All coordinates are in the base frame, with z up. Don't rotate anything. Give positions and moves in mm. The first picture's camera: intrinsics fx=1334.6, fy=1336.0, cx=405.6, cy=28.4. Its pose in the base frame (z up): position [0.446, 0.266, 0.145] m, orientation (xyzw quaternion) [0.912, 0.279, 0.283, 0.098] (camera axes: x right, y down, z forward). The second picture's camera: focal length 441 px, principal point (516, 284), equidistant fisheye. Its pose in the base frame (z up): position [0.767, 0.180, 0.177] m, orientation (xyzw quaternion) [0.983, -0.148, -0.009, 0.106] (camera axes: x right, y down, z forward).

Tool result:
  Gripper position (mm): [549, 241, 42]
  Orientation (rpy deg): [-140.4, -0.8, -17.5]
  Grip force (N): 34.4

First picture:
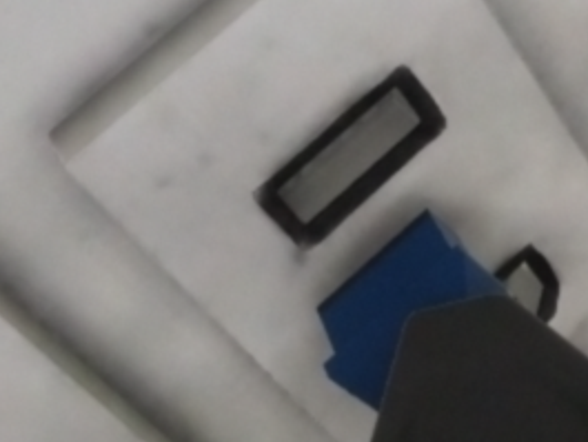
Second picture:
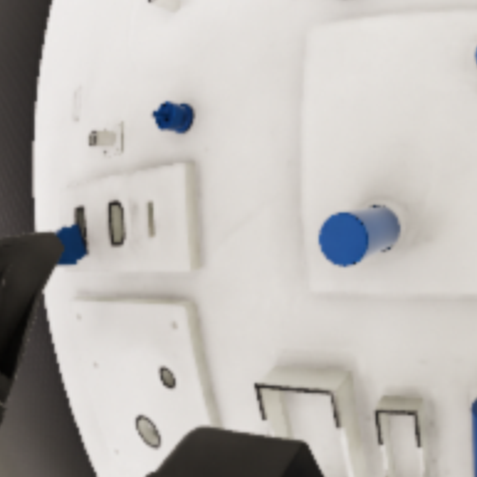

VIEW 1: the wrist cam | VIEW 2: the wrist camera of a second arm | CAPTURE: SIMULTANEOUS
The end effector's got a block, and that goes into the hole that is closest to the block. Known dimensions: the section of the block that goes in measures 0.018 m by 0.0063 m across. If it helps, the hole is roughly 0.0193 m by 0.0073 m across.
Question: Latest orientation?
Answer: [-140.4, -0.8, -17.5]
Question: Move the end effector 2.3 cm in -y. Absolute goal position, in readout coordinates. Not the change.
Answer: [549, 218, 42]
